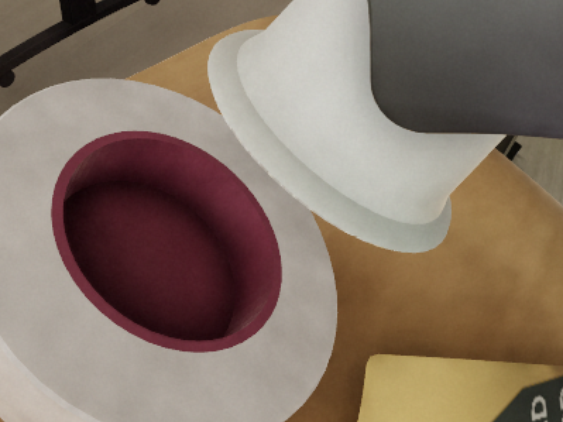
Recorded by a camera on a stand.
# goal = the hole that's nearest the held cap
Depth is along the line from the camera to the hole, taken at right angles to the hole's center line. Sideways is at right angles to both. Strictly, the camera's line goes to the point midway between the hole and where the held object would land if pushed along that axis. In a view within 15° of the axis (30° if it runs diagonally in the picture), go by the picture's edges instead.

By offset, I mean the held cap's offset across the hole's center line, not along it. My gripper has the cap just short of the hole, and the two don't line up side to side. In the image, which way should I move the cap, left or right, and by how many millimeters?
Left, 6 mm
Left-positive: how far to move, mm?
6 mm
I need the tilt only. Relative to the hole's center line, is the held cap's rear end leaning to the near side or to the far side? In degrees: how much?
far side, 1°
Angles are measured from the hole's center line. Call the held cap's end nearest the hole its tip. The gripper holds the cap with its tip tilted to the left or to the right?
The tip is tilted to the right.
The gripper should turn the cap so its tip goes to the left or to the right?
So the tip goes to the left.
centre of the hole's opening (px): (177, 229)
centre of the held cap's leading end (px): (340, 130)
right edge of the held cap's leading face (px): (445, 230)
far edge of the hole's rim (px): (231, 178)
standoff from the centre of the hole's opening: 33 mm
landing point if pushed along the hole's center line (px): (209, 251)
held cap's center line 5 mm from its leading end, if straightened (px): (366, 107)
